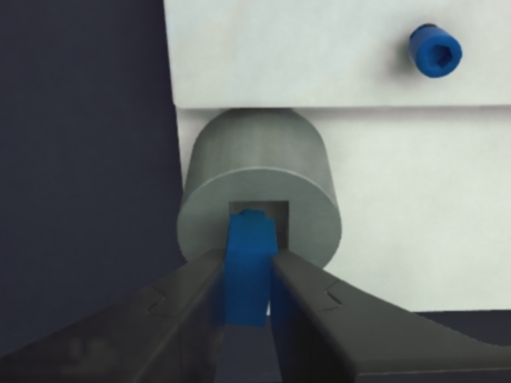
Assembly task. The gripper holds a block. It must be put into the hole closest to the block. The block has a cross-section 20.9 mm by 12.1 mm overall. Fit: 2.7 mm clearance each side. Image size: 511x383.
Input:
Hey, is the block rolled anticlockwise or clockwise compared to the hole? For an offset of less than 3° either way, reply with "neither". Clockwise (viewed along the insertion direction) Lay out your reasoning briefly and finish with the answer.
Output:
Across its leading end, its midline runs from [233, 233] to [260, 237]
Matched to the hole, that would run from [233, 235] to [260, 235]
So it's rolled about 10° clockwise
Answer: clockwise
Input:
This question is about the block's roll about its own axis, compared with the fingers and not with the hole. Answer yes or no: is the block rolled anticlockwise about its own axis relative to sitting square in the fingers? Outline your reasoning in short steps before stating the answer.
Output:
Across its leading end, its midline runs from [233, 233] to [260, 237]
Square in the fingers, that would run from [233, 235] to [260, 235]
So it's rolled about 9° clockwise
Answer: no
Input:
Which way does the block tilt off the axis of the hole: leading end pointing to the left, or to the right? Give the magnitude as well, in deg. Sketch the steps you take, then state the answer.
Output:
Leading end at [247, 235]
20 mm back along its center line: [246, 273]
If it were straight, that would be at [245, 290]
The difference has a component of 1.3 px to the right
At about 3.93 px/mm, that's 1.3 / 3.93 = 0.3 mm
Its back end leans asin(0.3 / 20) = 1° that way, so its leading end points to the left
Answer: 1° left
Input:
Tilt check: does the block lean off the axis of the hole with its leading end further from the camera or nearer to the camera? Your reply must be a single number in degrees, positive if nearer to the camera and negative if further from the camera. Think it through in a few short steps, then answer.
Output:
If it were straight, the block would be seen about 43° from end-on
It's seen about 28° from end-on
Its back end leans 43 - 28 = 15° nearer to the camera, so its leading end points further from the camera
Answer: -15
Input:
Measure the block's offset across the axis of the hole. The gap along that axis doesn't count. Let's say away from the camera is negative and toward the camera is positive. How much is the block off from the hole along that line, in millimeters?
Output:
+2.5 mm
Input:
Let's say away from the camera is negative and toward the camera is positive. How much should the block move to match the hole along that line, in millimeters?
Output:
-2.5 mm
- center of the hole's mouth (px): [259, 235]
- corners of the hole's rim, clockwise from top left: [228, 201], [289, 200], [288, 266], [232, 268]
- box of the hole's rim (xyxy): [228, 200, 289, 268]
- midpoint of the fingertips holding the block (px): [252, 260]
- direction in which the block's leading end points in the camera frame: [-0.06, -0.23, 0.97]
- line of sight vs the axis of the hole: 43°
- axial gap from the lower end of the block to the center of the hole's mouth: 2.7 mm
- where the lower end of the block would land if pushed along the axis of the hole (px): [247, 229]
